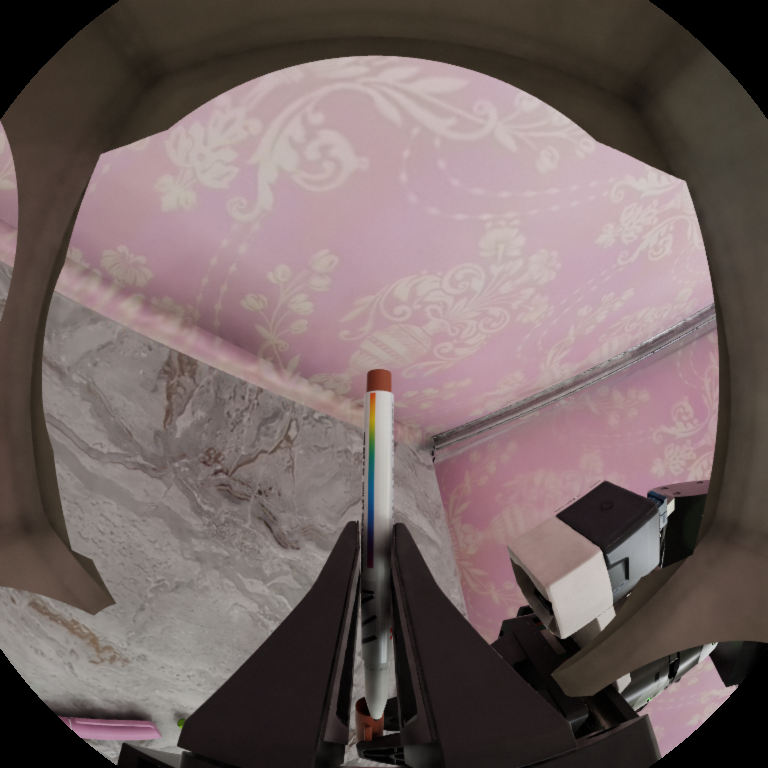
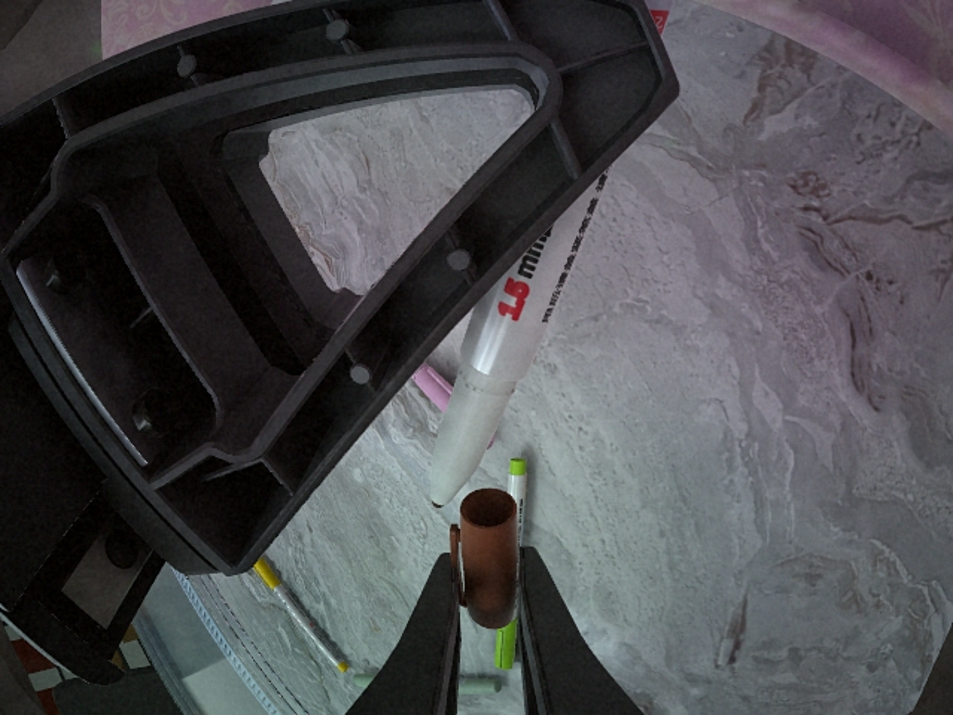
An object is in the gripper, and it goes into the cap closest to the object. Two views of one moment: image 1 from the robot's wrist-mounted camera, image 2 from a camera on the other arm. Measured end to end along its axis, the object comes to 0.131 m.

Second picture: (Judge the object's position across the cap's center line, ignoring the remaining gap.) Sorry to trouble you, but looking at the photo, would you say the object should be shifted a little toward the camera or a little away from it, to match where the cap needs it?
away
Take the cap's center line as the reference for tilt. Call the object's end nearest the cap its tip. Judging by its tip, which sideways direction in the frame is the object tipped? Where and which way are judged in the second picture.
Left
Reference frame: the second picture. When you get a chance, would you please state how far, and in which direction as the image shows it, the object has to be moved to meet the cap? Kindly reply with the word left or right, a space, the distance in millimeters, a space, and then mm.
right 9 mm
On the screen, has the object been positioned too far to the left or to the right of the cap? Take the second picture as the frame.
It has been positioned too far to the left.
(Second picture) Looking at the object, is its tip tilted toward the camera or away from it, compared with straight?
away
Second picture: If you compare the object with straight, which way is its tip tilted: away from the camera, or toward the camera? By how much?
Away from the camera, 2.4 degrees
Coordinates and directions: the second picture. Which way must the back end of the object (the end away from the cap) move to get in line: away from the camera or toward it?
Away from the camera
